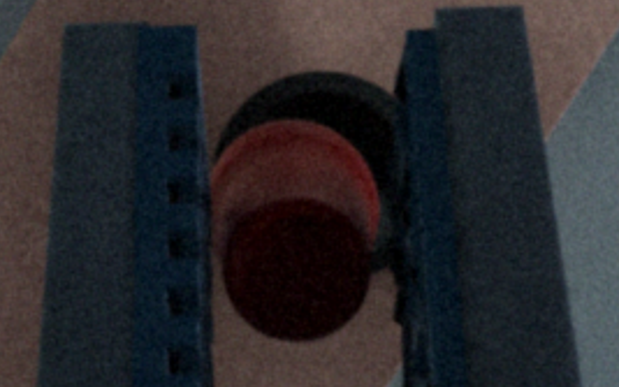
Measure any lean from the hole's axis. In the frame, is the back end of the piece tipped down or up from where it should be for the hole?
up

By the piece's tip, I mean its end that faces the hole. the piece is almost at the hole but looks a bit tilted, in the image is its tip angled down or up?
its tip is angled down.

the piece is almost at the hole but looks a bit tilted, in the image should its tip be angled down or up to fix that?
its tip should be angled up.

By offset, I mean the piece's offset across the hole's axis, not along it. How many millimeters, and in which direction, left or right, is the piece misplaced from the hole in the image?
2.9 mm, left

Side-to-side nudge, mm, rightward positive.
2.9 mm

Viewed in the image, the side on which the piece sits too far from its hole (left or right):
Left

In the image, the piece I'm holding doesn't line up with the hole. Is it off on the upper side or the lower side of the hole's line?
lower

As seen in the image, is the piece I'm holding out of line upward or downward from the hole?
downward
